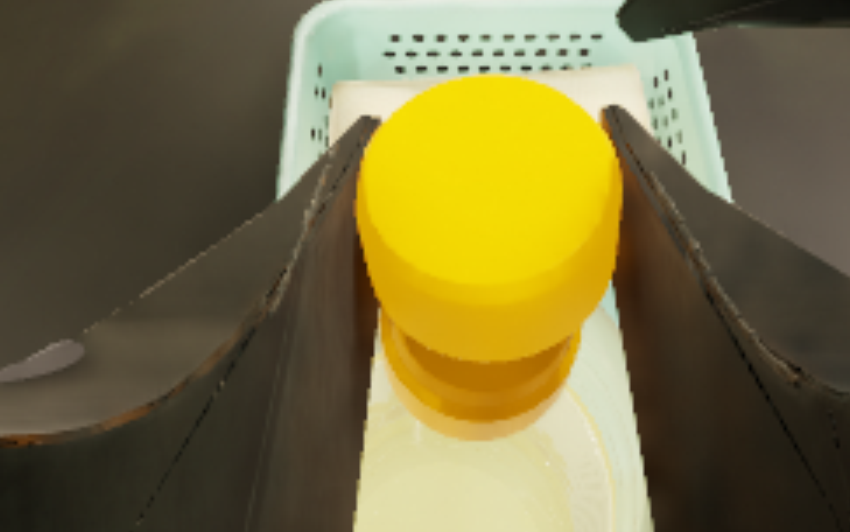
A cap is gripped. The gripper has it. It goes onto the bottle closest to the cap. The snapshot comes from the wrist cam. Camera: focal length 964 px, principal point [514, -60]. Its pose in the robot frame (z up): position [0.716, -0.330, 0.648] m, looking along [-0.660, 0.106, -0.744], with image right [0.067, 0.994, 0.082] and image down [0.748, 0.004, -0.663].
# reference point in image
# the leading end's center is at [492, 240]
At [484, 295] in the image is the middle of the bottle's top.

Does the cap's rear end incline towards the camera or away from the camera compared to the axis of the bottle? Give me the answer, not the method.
Away
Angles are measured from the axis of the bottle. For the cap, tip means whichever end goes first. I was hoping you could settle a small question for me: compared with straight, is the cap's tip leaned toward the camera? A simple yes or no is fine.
Yes
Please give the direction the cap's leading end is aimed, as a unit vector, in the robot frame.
[0.12, 0.09, -0.99]
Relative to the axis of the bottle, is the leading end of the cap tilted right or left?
Right
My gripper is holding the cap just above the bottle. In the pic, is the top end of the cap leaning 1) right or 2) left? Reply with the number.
2
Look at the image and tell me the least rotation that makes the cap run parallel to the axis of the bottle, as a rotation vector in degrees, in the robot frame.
[-5, 7, 0]
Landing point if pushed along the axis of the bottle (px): [483, 296]
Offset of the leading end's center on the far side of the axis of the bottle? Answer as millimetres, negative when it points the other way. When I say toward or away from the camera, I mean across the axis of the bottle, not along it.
0
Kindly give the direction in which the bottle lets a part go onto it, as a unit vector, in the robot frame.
[0.00, 0.00, -1.00]
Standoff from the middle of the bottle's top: 19 mm
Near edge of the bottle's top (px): [469, 392]
